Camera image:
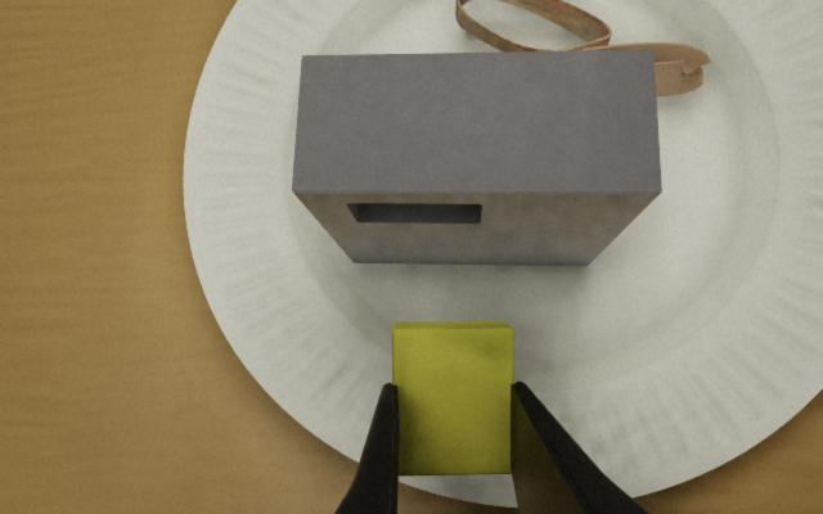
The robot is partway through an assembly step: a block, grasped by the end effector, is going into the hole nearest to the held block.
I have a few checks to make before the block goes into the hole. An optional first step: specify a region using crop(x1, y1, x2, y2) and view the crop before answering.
crop(180, 64, 630, 514)
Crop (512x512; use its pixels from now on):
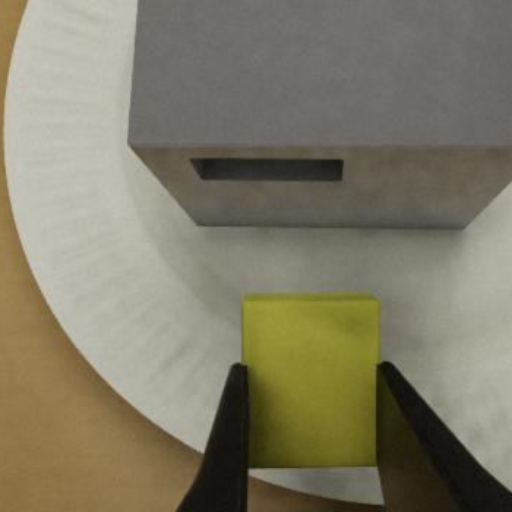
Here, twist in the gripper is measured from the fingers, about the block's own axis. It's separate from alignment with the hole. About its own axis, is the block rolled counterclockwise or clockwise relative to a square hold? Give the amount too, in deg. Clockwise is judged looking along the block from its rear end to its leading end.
0.2° counterclockwise
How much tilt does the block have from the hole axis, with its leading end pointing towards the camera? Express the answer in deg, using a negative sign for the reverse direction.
+14.2
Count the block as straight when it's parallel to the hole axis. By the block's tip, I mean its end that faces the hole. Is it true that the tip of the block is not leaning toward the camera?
No
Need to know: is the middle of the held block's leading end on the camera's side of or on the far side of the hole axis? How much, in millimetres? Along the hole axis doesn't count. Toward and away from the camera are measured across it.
6.8 mm to the camera's side
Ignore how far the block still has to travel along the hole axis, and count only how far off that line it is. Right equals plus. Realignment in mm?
-8.8 mm
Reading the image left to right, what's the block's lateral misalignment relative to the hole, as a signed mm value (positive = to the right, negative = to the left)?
+8.8 mm
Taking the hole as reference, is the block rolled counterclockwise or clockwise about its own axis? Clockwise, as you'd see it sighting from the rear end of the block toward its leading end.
clockwise
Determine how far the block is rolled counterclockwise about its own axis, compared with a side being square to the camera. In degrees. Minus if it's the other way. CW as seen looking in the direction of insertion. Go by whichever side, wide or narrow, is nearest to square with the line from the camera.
-6.3
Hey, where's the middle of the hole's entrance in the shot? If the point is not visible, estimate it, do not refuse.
(268, 170)
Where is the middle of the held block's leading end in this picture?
(308, 296)
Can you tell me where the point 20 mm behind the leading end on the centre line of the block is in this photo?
(308, 397)
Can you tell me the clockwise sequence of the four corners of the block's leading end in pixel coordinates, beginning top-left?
(240, 292), (369, 291), (381, 300), (241, 301)
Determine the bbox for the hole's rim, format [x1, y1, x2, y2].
[188, 158, 344, 181]
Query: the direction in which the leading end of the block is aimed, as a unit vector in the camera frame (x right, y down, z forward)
[0.00, -1.00, -0.03]
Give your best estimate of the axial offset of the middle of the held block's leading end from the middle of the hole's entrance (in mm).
27.4
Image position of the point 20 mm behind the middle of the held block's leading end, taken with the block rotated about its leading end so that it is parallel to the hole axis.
(306, 402)
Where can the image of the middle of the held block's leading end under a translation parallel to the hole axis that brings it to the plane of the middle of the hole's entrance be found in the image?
(310, 161)
